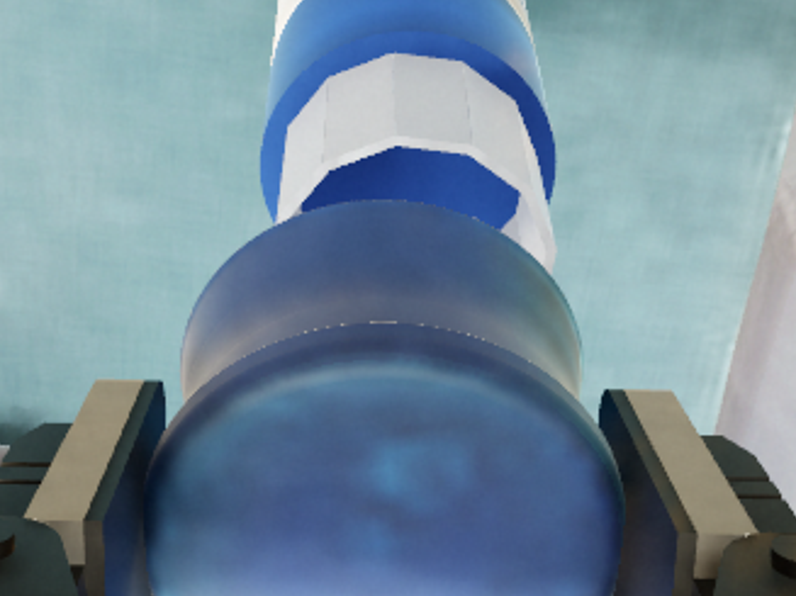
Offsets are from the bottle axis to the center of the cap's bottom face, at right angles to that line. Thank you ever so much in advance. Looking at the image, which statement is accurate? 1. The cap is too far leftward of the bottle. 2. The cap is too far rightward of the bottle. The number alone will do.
1
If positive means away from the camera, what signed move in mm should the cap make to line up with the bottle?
+5 mm
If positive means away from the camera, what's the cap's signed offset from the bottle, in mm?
-5 mm
